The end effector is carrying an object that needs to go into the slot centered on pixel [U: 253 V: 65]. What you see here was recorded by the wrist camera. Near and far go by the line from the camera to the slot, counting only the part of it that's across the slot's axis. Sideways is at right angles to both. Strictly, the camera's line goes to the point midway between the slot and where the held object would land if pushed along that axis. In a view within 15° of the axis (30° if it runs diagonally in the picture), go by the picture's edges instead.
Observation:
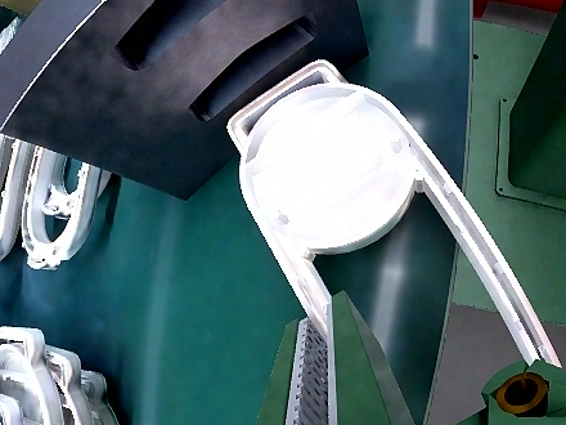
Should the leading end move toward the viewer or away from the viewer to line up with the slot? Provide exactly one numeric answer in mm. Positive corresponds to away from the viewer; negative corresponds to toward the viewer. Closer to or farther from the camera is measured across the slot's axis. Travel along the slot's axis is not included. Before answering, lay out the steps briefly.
Leading end at [276, 94], slot at [253, 65]
Gap along the axis ≈ 7.3 mm
Pushed straight in, it lands at [267, 84]
Its miss has a component of 24.1 px away from the viewer
Scale that way ≈ 1.56 px/mm
Offset = 24.1 / 1.56 = 15.4 mm
Answer: -15.4

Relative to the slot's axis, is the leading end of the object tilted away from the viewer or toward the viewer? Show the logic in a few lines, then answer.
If it were straight, the object would be seen about 54° from end-on
It's seen about 50° from end-on
Its rear end leans 54 - 50 = 4° toward the viewer, so its leading end points away from the viewer
Answer: away

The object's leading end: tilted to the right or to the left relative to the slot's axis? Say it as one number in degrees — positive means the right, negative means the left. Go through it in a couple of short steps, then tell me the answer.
Leading end at [276, 94]
50 mm back along its center line: [340, 184]
If it were straight, that would be at [353, 180]
The difference has a component of 12.1 px to the left
At about 2.81 px/mm, that's 12.1 / 2.81 = 4.3 mm
Its rear end leans asin(4.3 / 50) = 5° that way, so its leading end points to the right
Answer: 5

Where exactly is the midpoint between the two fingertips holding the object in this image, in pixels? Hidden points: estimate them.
[334, 340]
